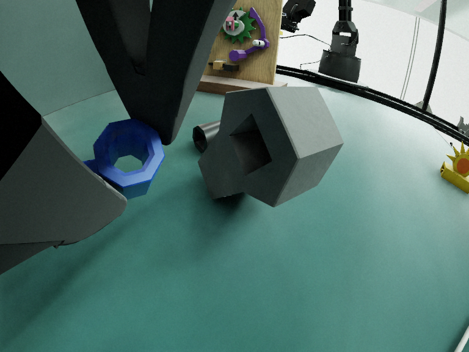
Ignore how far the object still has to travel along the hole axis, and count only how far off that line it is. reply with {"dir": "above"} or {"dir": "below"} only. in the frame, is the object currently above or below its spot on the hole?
{"dir": "above"}
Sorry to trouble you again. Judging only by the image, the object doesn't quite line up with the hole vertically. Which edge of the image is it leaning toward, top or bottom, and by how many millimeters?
Top, 5 mm
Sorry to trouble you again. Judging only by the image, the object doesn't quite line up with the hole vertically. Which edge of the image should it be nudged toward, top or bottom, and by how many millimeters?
Bottom, 5 mm
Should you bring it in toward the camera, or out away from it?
Out away from it
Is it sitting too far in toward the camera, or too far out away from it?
Too far in toward the camera
